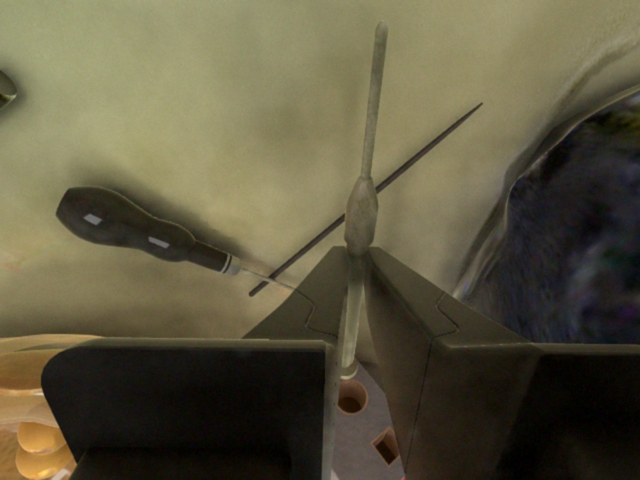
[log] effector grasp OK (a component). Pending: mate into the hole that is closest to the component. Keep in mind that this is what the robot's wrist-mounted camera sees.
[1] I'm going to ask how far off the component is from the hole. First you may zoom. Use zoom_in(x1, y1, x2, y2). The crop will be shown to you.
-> zoom_in(250, 320, 410, 480)
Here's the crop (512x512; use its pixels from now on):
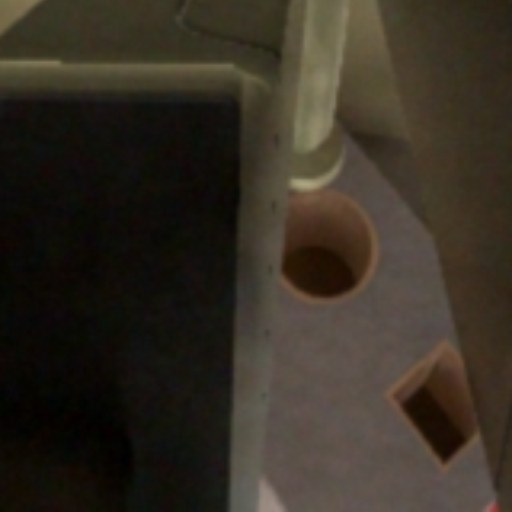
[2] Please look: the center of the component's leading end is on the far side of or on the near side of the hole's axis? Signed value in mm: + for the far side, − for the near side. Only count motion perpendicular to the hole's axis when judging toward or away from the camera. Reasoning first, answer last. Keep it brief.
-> Leading end at (300, 158), hole at (322, 244)
Gap along the axis ≈ 28.4 mm
Pushed straight in, it lands at (292, 228)
Its miss has a component of 10.0 px to the far side
Scale that way ≈ 7.13 px/mm
Offset = 10.0 / 7.13 = 1.4 mm
Answer: 1.4
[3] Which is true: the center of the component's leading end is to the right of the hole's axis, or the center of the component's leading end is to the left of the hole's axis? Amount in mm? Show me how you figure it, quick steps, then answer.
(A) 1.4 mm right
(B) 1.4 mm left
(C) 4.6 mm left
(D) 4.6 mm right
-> Leading end at (300, 158), hole at (322, 244)
Gap along the axis ≈ 28.4 mm
Pushed straight in, it lands at (292, 228)
Its miss has a component of 32.2 px left
Scale that way ≈ 6.96 px/mm
Offset = 32.2 / 6.96 = 4.6 mm
Answer: C
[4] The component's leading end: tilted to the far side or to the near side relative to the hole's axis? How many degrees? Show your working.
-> If it were straight, the component would be seen about 20° from end-on
It's seen about 30° from end-on
Its tail end leans 30 - 20 = 10° to the far side, so its leading end points to the near side
Answer: Near side, 10°
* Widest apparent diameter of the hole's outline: 105 px
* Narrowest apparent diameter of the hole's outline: 98 px
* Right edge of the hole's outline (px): (371, 254)
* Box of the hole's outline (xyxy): [272, 194, 372, 298]
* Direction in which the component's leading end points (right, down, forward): [-0.01, 0.76, 0.65]
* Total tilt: 10°
